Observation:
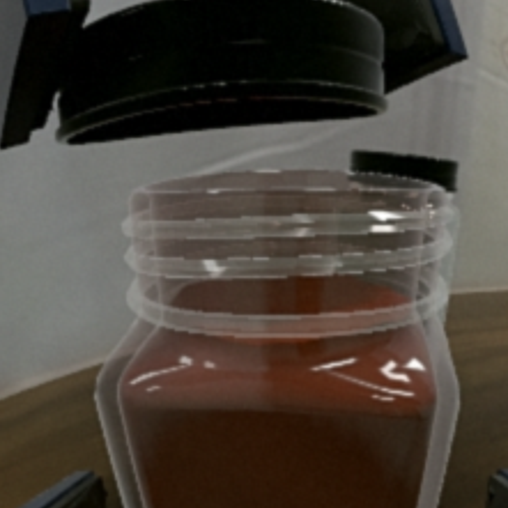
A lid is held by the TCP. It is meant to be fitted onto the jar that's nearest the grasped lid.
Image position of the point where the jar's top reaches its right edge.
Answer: (442, 185)

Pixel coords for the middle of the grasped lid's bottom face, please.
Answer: (221, 118)

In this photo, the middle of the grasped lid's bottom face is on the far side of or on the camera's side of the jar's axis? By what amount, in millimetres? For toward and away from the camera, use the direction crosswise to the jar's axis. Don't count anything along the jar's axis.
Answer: Unclear from this view: somewhere between 0 mm and 13 mm to the far side. I'd look again from closer, or from another side.

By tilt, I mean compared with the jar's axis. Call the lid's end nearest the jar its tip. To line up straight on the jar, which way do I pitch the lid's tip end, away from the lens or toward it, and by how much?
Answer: Away from the lens, 2°

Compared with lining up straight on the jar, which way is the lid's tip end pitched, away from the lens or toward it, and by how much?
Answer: Toward the lens, 2°

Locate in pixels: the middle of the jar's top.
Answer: (288, 176)

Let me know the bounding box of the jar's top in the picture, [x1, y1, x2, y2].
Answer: [128, 168, 448, 194]

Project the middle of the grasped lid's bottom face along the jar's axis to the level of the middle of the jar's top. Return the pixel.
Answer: (222, 174)

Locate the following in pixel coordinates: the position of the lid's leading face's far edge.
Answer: (228, 128)

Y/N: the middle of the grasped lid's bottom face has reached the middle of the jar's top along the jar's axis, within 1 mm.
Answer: No

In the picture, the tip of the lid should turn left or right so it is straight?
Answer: left

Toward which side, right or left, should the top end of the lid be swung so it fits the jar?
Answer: right

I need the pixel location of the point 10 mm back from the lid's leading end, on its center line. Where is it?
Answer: (218, 50)

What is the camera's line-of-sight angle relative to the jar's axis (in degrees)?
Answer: 86°

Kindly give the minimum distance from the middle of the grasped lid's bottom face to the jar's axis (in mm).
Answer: 13 mm
